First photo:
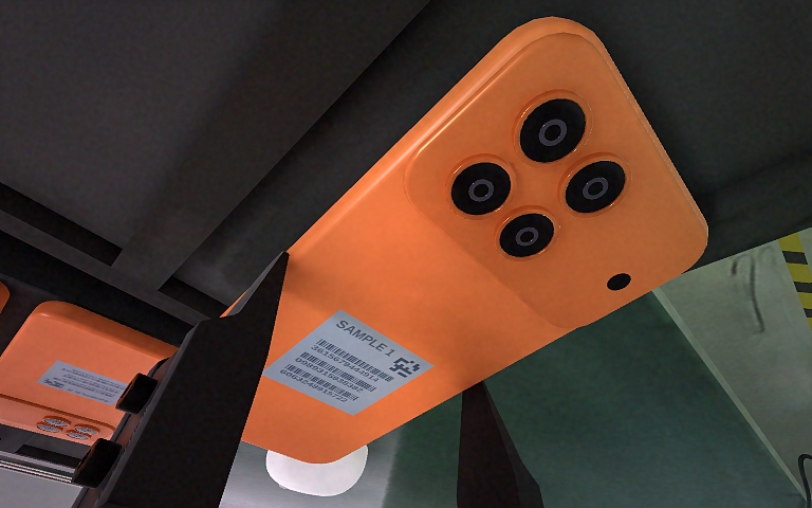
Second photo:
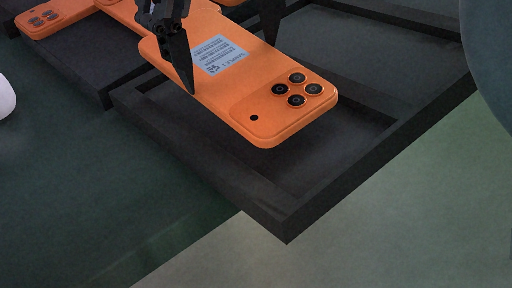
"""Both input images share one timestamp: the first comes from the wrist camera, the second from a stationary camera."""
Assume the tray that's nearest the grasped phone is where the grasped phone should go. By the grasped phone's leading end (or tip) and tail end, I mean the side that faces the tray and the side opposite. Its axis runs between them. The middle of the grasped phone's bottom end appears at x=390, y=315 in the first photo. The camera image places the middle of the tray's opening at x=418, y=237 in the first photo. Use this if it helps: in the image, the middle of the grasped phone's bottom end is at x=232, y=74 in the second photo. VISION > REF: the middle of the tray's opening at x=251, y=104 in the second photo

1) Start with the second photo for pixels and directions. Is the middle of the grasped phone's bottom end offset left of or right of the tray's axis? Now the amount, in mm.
left, 8 mm
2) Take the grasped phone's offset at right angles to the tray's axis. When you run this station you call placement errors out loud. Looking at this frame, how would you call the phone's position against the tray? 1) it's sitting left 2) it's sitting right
1
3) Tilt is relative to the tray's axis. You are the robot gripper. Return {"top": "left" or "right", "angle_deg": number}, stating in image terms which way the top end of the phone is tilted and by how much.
{"top": "right", "angle_deg": 6}
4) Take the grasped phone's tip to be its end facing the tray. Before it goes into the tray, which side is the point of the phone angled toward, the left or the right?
It's angled toward the left.
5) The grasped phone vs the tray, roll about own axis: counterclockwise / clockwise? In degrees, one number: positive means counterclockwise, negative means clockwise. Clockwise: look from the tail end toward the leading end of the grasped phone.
1
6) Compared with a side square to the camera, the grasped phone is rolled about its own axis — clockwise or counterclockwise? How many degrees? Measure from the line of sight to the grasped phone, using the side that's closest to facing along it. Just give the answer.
counterclockwise, 35 deg
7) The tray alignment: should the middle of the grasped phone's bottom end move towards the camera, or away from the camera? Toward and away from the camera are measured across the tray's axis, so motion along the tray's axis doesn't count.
towards
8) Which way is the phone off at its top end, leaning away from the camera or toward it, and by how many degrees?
Toward the camera, 10°
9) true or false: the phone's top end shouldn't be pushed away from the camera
false
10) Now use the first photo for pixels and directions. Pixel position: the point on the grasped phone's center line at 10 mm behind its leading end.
x=391, y=341
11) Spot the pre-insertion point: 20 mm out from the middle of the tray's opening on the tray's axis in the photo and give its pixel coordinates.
x=413, y=283
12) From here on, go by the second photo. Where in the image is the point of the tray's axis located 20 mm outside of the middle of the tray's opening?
x=246, y=83
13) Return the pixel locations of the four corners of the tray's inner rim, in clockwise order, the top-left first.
x=132, y=89, x=220, y=41, x=402, y=123, x=297, y=200
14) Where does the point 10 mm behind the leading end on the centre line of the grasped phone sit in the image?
x=231, y=64
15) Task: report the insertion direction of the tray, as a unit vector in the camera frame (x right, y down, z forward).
[0.20, 0.78, 0.59]
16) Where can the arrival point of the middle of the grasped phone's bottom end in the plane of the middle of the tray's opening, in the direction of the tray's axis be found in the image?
x=239, y=101
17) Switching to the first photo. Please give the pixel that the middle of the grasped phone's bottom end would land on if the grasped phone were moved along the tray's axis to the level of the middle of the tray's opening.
x=399, y=257
